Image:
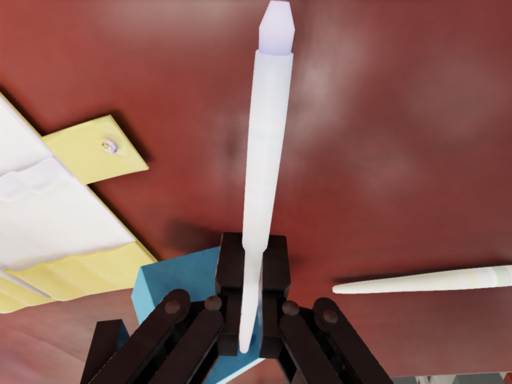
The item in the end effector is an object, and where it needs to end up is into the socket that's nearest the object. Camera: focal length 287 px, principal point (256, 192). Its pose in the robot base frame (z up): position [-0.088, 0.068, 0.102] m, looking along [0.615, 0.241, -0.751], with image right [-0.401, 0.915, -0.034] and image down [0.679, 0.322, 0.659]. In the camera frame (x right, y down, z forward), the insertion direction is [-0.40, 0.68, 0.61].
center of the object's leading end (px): (243, 349)
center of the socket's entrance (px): (248, 337)
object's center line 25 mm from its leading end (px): (246, 326)
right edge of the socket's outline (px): (256, 338)
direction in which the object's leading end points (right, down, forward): [-0.07, 0.76, 0.65]
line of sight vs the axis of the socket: 30°
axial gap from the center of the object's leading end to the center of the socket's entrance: 0 mm
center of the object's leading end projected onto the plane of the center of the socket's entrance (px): (243, 349)
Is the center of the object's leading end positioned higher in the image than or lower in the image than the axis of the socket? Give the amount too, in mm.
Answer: lower, 6 mm
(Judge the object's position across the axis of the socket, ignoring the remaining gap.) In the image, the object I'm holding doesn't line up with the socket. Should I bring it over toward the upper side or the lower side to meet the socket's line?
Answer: upper
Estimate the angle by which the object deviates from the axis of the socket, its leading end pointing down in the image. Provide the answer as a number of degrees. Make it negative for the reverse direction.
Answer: +2
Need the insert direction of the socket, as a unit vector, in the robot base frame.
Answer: [1.00, 0.00, 0.00]
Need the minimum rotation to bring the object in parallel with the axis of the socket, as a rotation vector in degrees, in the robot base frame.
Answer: [0, 1, -20]
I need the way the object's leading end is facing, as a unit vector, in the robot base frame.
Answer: [0.94, 0.34, 0.02]
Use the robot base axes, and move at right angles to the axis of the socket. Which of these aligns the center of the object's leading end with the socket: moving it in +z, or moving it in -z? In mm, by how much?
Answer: -z, 7 mm
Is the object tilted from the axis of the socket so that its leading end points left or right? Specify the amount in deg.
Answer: right, 20°
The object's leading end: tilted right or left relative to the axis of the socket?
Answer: right
